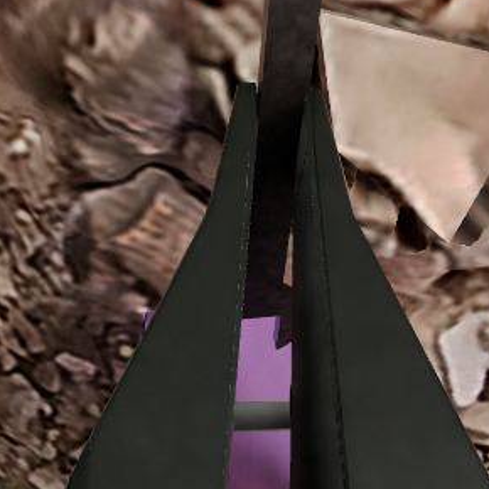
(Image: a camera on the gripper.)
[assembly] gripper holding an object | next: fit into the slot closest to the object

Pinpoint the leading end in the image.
[254, 345]
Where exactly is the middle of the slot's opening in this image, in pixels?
[243, 416]
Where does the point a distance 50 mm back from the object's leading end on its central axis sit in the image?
[271, 197]
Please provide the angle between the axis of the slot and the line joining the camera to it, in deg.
44°
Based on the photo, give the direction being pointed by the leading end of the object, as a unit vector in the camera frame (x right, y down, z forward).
[-0.07, 0.82, 0.57]
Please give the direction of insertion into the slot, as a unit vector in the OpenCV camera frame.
[-0.03, 0.93, 0.36]
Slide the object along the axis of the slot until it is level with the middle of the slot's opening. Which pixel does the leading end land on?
[252, 415]
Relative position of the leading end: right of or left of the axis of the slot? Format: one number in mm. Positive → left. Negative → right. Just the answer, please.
-2.4
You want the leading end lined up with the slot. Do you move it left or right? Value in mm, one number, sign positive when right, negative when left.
-2.4
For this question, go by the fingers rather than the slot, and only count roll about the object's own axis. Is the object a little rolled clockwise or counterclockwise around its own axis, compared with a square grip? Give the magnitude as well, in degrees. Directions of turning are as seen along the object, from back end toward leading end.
counterclockwise, 8°
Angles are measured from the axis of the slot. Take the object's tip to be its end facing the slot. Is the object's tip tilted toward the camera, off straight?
No.
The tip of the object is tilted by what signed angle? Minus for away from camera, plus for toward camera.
-13°
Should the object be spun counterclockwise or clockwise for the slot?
Clockwise
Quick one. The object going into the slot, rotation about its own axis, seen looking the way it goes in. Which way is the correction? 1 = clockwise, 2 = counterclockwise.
1
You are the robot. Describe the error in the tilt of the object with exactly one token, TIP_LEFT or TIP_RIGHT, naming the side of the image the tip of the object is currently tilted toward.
TIP_LEFT
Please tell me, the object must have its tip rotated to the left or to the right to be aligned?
To the right.
